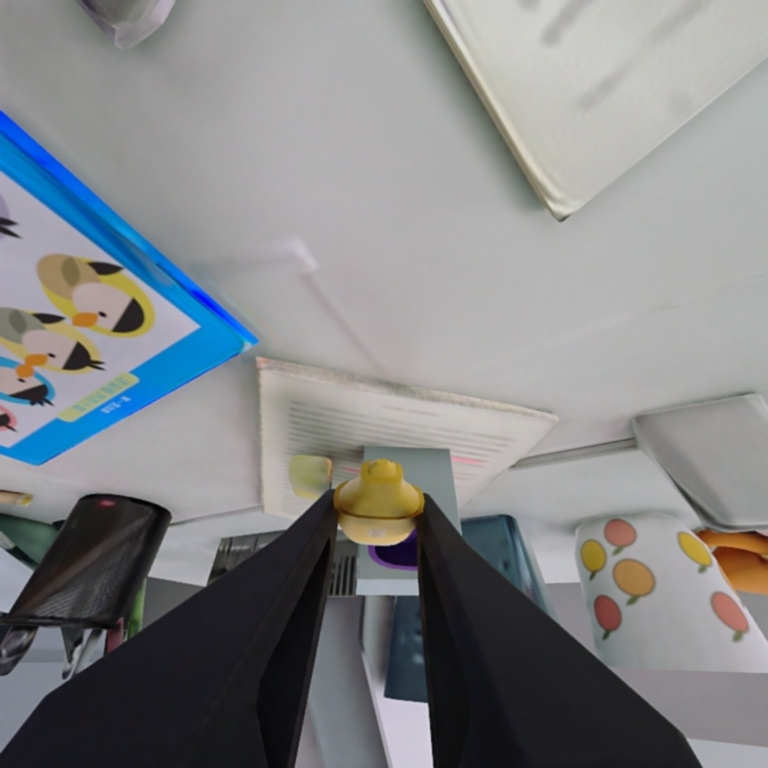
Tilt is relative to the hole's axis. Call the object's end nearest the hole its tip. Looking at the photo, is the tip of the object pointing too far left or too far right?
It's pointing too far right.
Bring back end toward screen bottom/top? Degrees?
Toward screen top, 8°
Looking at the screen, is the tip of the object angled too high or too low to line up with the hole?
Too high
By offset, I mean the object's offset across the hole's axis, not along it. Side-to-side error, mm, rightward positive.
-16.3 mm
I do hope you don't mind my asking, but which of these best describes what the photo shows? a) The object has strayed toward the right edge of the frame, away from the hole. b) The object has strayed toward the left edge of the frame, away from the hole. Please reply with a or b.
b
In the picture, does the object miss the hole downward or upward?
It misses upward in the picture.
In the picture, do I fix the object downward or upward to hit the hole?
Fix it downward in the picture.
